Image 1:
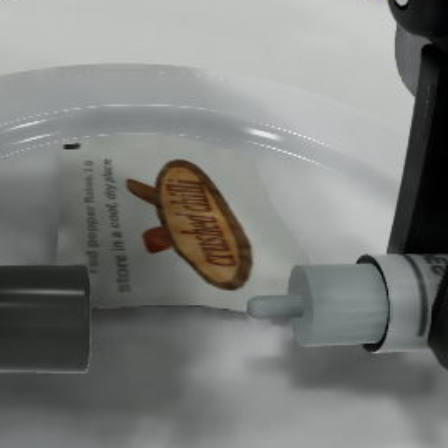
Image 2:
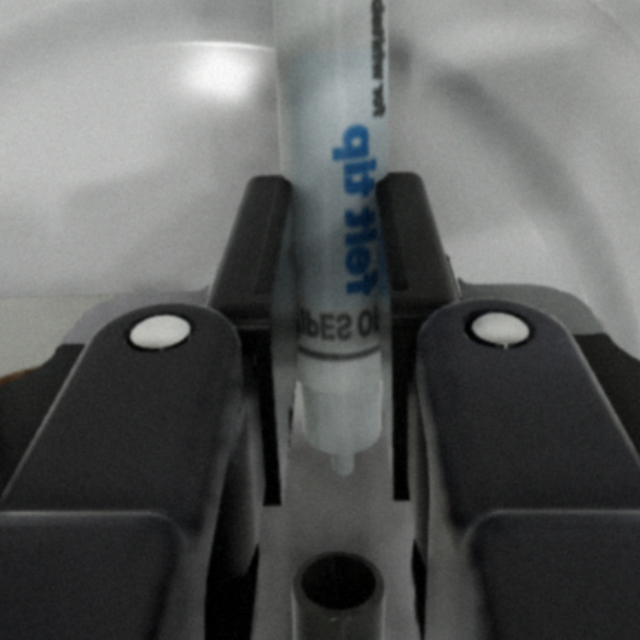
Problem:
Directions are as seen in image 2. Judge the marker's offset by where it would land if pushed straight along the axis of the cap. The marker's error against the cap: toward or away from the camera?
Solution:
Toward
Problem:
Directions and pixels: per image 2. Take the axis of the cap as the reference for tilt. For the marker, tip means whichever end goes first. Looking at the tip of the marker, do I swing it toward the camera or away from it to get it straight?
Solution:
Toward
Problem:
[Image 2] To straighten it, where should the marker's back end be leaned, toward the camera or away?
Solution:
It should be leaned away from the camera.
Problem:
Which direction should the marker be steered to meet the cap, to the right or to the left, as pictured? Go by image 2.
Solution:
It should be steered to the left.
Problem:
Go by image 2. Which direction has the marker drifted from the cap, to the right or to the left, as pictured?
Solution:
It has drifted to the right.
